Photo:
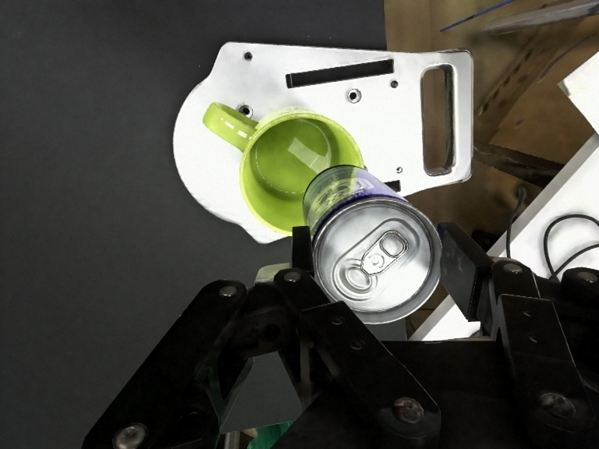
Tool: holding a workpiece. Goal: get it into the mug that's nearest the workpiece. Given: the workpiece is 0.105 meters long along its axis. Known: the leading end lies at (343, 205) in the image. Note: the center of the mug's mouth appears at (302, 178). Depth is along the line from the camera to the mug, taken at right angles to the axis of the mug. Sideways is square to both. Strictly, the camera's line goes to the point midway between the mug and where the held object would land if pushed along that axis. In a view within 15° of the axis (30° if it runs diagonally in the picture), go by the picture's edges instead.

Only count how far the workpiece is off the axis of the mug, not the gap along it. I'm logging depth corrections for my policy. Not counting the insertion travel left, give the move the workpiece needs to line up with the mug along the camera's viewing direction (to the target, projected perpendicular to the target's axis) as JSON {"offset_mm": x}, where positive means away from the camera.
{"offset_mm": -21.4}
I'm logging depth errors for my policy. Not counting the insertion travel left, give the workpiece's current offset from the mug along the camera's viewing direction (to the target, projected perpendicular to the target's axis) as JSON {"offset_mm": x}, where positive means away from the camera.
{"offset_mm": 21.4}
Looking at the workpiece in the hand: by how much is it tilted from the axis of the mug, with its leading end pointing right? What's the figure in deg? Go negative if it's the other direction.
1.0
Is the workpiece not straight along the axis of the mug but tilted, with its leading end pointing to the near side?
No
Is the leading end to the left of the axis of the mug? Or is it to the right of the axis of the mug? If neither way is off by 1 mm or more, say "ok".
Right
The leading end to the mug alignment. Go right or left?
Left
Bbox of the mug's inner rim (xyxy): [243, 118, 360, 233]
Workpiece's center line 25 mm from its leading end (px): (349, 215)
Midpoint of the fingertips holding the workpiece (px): (371, 243)
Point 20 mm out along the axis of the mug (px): (305, 185)
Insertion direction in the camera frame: [-0.08, -0.33, 0.94]
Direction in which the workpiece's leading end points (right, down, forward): [-0.02, -0.26, 0.97]
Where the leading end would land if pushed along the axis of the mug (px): (336, 194)
